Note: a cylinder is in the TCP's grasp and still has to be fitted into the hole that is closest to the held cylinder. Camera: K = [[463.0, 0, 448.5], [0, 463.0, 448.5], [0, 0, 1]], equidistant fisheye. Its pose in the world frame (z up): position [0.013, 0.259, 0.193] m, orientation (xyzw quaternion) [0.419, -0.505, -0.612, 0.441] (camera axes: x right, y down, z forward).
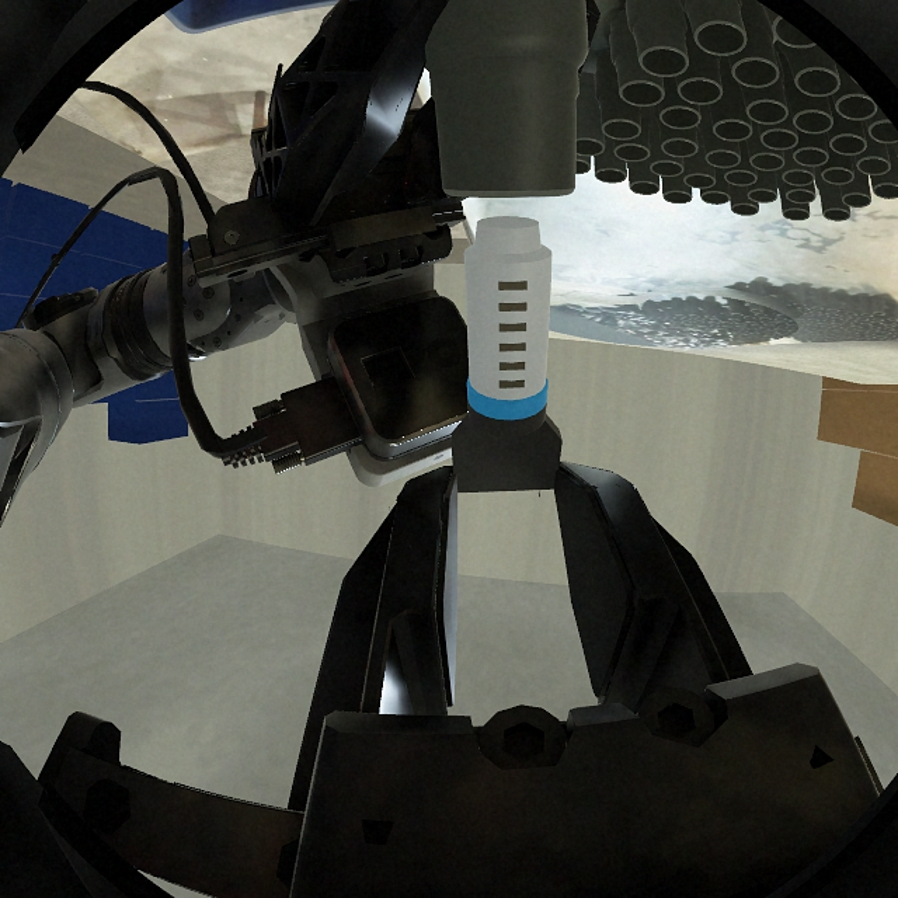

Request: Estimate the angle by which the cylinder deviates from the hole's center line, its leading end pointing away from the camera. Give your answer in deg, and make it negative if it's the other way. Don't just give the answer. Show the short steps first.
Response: Leading end at (507, 221)
50 mm back along its center line: (505, 458)
If it were straight, that would be at (510, 465)
The difference has a component of 6.6 px away from the camera
At about 2.93 px/mm, that's 6.6 / 2.93 = 2.3 mm
Its rear end leans asin(2.3 / 50) = 3° that way, so its leading end points toward the camera
Answer: -3

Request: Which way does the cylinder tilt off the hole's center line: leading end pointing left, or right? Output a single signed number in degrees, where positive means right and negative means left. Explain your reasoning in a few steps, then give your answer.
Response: Leading end at (507, 221)
50 mm back along its center line: (505, 458)
If it were straight, that would be at (510, 465)
The difference has a component of 4.3 px left
At about 4.66 px/mm, that's 4.3 / 4.66 = 0.9 mm
Its rear end leans asin(0.9 / 50) = 1° that way, so its leading end points right
Answer: 1

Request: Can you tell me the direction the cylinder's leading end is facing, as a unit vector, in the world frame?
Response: [0.54, -0.03, -0.84]
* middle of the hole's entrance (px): (509, 190)
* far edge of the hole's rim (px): (508, 186)
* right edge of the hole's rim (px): (567, 191)
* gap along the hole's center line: 5.1 mm
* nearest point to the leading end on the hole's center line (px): (510, 221)
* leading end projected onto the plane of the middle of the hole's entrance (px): (506, 191)
